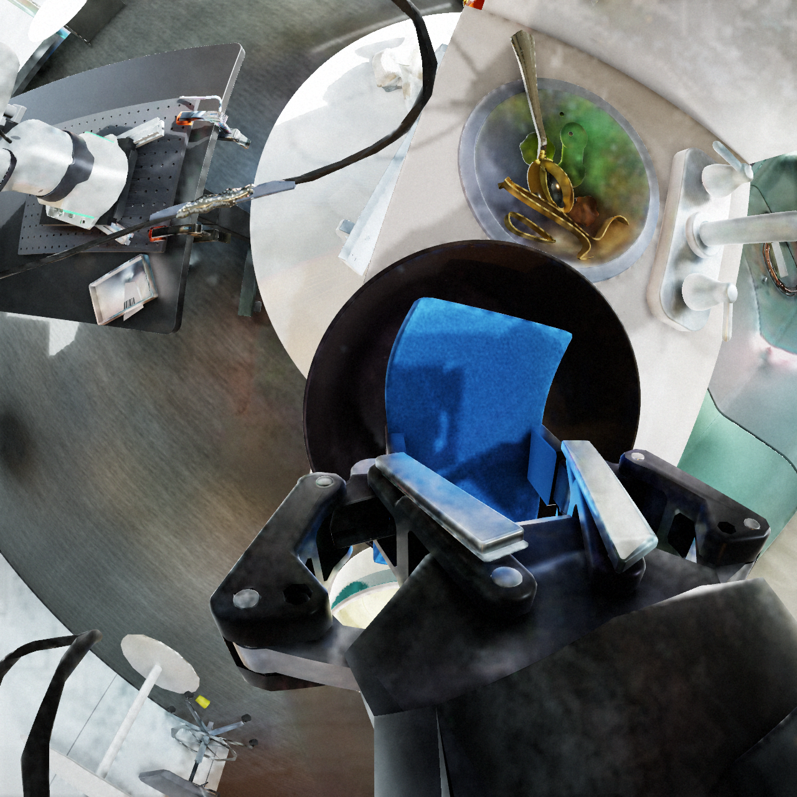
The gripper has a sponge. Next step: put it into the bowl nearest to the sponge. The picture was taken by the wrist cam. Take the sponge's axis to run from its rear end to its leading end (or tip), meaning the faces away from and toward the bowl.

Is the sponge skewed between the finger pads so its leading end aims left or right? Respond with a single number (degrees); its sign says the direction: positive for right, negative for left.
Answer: 0
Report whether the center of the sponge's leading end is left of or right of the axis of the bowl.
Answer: left
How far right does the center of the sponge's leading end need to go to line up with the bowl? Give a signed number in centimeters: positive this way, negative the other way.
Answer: 1.4
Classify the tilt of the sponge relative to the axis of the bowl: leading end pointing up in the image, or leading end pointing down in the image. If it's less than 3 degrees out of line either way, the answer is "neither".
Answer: neither
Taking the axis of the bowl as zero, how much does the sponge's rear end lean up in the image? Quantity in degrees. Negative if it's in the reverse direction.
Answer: 1
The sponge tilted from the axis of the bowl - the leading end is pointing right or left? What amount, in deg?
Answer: 3 degrees left
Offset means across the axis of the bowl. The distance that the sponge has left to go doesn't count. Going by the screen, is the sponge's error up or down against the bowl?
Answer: The error is down on the screen.
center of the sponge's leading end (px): [461, 442]
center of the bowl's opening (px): [487, 427]
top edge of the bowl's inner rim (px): [492, 243]
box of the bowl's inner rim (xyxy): [307, 243, 637, 571]
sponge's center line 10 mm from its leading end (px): [466, 449]
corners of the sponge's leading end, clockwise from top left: [394, 297], [555, 320], [510, 552], [369, 550]
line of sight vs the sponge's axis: 23 degrees
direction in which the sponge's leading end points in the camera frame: [-0.07, -0.21, 0.98]
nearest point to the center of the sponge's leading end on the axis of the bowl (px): [494, 437]
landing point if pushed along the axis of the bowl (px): [456, 432]
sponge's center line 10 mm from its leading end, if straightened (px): [465, 450]
